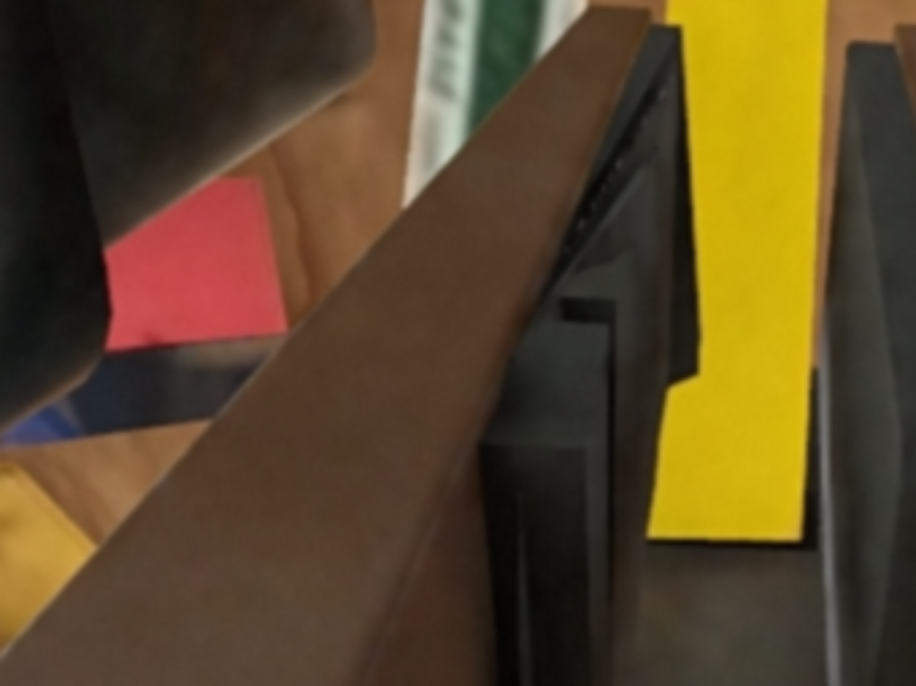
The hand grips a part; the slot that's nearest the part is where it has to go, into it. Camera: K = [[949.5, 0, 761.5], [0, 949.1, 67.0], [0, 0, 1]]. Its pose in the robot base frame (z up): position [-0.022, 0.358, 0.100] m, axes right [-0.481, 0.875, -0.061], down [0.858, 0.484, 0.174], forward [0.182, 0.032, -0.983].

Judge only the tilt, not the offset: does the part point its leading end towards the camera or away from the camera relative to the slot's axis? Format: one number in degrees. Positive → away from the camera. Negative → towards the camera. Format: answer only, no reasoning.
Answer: -11
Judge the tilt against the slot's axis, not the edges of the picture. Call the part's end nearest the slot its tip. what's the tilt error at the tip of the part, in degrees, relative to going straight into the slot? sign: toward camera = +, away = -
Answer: +11°
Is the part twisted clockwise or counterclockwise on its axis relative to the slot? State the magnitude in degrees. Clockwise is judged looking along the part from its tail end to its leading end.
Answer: counterclockwise, 7 degrees
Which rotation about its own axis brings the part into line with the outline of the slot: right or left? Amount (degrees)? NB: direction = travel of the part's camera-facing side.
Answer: left, 7 degrees
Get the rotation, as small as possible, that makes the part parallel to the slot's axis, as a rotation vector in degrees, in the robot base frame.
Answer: [-4, 11, 5]
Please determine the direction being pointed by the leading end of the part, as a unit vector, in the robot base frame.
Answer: [0.91, 0.40, -0.14]
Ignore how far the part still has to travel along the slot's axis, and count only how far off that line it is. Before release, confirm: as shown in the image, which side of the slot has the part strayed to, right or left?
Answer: Left
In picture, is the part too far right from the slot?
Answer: No
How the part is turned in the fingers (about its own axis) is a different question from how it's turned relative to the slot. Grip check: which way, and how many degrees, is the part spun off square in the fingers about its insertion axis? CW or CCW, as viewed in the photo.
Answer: CCW 6°
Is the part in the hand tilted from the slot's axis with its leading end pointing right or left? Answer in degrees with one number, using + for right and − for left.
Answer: -7
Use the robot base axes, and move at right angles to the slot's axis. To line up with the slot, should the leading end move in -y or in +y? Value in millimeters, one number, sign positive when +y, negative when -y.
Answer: -0.6
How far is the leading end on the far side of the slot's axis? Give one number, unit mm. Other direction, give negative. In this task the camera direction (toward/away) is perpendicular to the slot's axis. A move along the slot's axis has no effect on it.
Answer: -3.8
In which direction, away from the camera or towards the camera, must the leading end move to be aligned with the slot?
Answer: away
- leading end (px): (707, 526)
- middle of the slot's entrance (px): (715, 516)
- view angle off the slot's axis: 35 degrees
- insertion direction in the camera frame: [0.01, 0.87, 0.50]
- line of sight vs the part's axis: 46 degrees
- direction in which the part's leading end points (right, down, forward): [-0.08, 0.95, 0.31]
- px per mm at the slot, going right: 11.4
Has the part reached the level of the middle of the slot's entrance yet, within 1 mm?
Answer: no
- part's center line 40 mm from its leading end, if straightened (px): (679, 119)
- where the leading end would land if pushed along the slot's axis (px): (709, 557)
